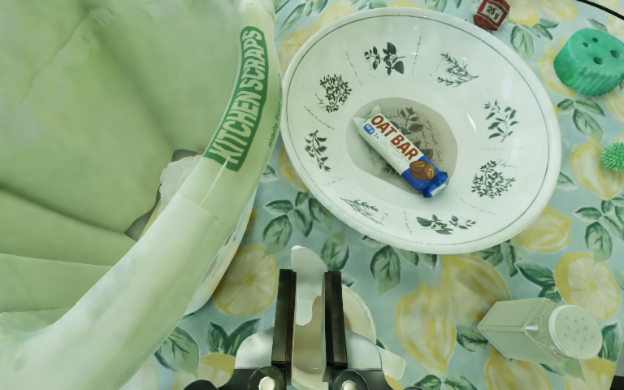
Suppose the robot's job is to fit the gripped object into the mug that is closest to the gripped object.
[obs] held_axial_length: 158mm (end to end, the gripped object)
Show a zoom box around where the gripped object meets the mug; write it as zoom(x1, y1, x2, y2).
zoom(190, 100, 480, 390)
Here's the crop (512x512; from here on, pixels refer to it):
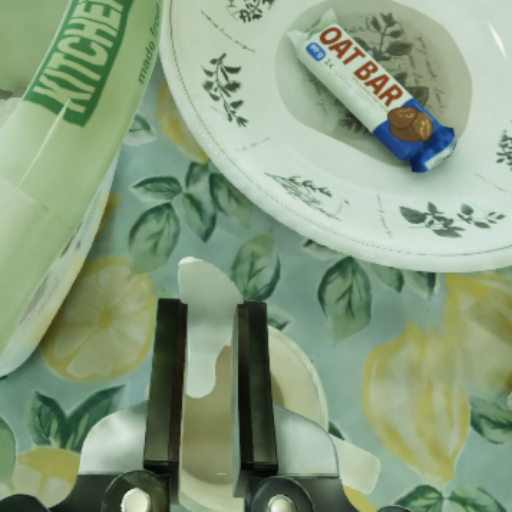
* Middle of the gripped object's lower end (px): [196, 395]
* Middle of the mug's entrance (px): [236, 413]
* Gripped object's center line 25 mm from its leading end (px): [197, 385]
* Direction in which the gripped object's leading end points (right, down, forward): [-0.05, 0.51, 0.86]

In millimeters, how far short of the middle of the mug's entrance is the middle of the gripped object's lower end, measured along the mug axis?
Can't tell exactly from nearly end-on: about 0 to 13 mm. A side view would help.
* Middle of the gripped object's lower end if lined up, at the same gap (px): [238, 414]
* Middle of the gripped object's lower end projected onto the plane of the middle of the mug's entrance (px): [196, 395]
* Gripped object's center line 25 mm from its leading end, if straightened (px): [197, 394]

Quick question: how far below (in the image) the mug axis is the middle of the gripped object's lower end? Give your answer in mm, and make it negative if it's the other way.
-7.3

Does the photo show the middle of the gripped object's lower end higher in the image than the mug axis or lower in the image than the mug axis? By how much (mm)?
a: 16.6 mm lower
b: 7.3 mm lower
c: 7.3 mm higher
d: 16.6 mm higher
c

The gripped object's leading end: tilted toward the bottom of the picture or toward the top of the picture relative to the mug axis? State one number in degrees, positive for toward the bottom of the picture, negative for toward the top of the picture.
8

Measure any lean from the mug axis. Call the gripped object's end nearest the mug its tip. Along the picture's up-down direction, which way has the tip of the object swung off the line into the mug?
Downward

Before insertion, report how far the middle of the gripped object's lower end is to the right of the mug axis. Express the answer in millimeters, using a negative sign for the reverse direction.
-17.9

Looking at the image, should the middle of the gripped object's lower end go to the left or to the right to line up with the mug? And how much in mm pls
17.9 mm right
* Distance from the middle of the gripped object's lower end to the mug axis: 19.4 mm
